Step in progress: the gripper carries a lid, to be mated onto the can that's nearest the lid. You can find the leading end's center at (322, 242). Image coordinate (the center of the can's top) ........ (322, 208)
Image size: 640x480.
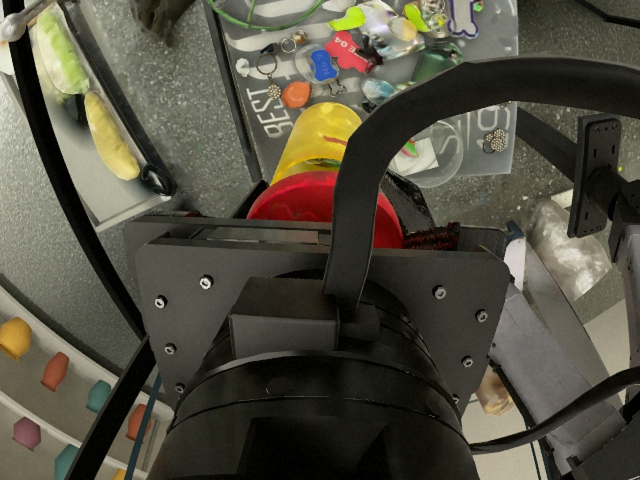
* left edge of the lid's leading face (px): (244, 238)
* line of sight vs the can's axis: 32°
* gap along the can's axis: 57.7 mm
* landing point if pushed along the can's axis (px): (324, 192)
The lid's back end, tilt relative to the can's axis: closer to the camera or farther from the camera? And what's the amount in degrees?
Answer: 0°
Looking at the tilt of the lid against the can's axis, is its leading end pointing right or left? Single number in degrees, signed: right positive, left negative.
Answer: -1
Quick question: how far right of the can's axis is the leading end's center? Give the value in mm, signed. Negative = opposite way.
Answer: 1.1
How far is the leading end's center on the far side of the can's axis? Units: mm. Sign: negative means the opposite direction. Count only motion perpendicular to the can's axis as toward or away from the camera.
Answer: -13.3
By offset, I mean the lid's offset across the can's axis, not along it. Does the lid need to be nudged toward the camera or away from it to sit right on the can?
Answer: Away from it
